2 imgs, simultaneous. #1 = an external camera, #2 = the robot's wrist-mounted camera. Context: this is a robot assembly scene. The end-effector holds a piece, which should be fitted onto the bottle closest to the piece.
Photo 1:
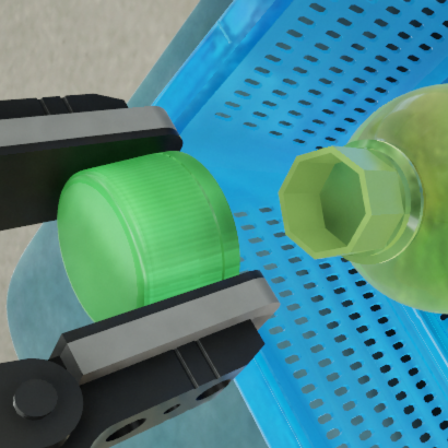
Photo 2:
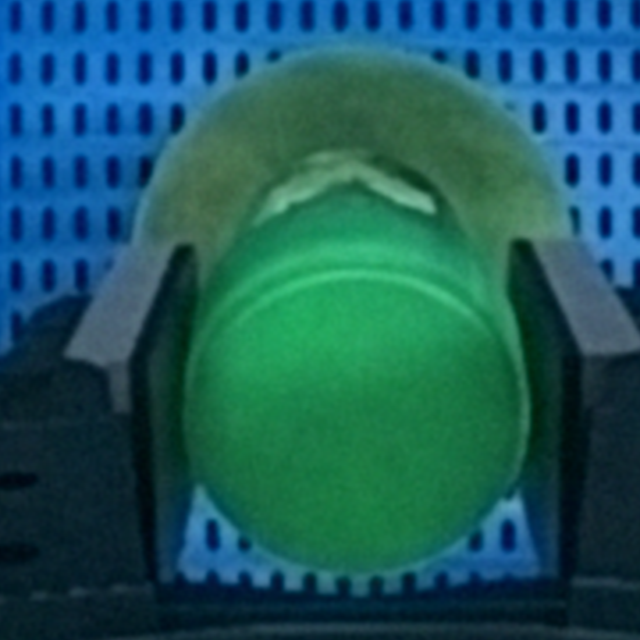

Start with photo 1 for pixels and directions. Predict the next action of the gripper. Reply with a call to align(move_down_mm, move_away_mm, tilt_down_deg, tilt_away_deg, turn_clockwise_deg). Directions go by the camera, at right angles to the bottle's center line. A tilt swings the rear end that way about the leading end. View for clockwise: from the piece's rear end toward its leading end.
align(-4.8, -5.5, -10, -12, 0)
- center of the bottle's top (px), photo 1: (322, 203)
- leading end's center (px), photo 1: (188, 234)
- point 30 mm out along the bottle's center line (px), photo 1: (230, 205)
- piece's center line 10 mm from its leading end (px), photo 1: (140, 246)
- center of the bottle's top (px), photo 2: (347, 272)
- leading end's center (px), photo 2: (353, 353)
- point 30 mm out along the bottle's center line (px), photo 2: (343, 274)
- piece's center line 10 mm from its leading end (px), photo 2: (354, 389)
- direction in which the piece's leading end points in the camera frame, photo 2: [0.00, -0.27, 0.96]
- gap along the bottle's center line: 35.7 mm
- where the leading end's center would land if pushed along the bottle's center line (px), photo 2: (356, 335)
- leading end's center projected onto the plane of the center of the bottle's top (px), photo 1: (303, 226)
